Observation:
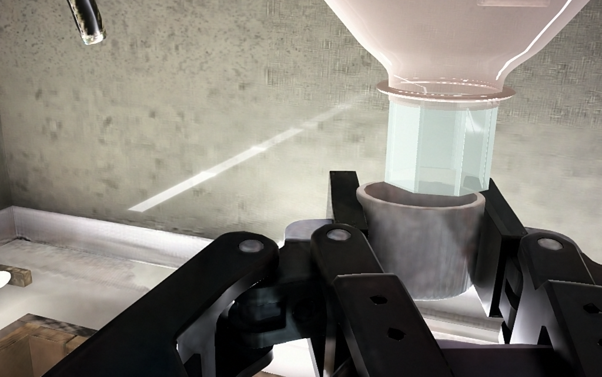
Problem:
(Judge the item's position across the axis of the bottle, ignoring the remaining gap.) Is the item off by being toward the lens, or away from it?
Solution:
Toward the lens, 2.4 mm.

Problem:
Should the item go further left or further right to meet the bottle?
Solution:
right

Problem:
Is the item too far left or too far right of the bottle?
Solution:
left

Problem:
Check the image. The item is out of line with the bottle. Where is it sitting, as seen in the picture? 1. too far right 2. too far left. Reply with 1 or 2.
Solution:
2

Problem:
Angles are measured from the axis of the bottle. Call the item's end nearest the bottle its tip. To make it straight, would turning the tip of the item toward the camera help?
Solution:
Yes

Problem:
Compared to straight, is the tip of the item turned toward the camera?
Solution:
No

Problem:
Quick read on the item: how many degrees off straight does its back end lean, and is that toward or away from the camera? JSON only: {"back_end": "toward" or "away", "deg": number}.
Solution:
{"back_end": "toward", "deg": 4}
